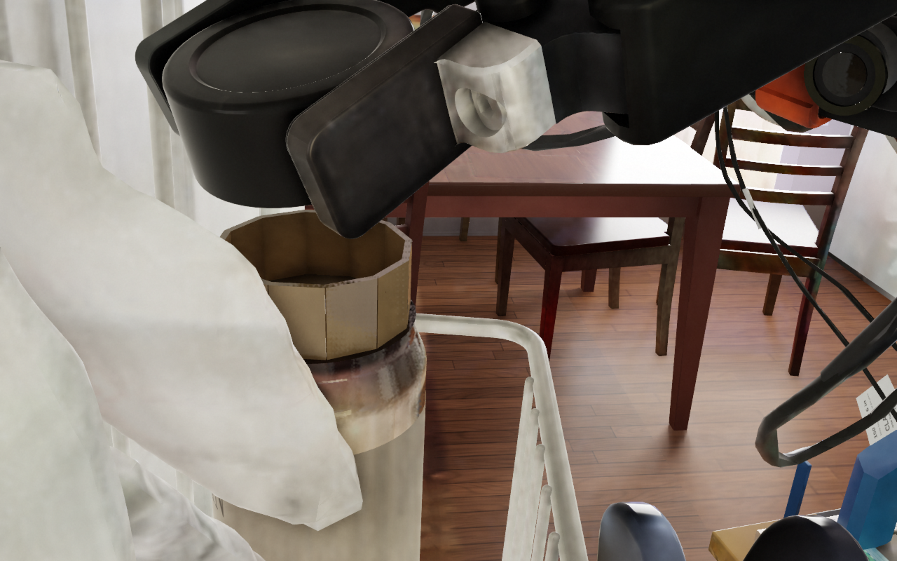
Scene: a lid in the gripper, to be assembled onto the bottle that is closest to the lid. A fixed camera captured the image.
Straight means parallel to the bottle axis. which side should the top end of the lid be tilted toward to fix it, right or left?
right
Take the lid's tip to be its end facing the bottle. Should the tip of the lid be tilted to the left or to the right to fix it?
The tip should be tilted to the left.
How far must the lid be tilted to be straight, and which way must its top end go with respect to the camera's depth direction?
12.7 degrees, top end away from the camera
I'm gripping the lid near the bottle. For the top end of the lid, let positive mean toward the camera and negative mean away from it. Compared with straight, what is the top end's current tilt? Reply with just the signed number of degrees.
12.7
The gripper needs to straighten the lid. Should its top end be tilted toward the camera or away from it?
away
